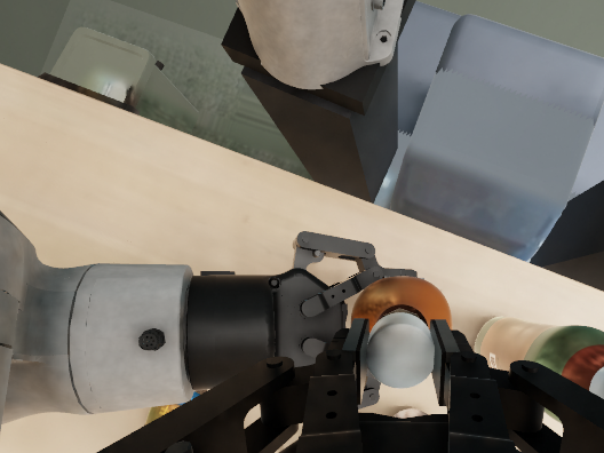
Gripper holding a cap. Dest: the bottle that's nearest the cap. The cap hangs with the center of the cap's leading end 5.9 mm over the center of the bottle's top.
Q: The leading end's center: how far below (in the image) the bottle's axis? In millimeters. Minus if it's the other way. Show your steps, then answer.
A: Leading end at (400, 342), bottle at (400, 333)
Gap along the axis ≈ 5.9 mm
Pushed straight on, it lands at (400, 340)
Its miss has a component of 7.0 px down in the image
Scale that way ≈ 2.07 px/mm
Offset = 7.0 / 2.07 = 3.4 mm
=> 3.4

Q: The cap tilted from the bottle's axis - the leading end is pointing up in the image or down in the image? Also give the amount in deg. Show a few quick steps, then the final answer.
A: Leading end at (400, 342)
10 mm back along its center line: (400, 350)
If it were straight, that would be at (400, 344)
The difference has a component of 6.3 px down in the image
At about 2.3 px/mm, that's 6.3 / 2.3 = 2.7 mm
Its tail end leans asin(2.7 / 10) = 16° that way, so its leading end points up in the image
=> 16° up
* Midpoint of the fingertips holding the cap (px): (399, 344)
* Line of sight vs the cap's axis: 22°
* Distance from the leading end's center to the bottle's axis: 3.4 mm
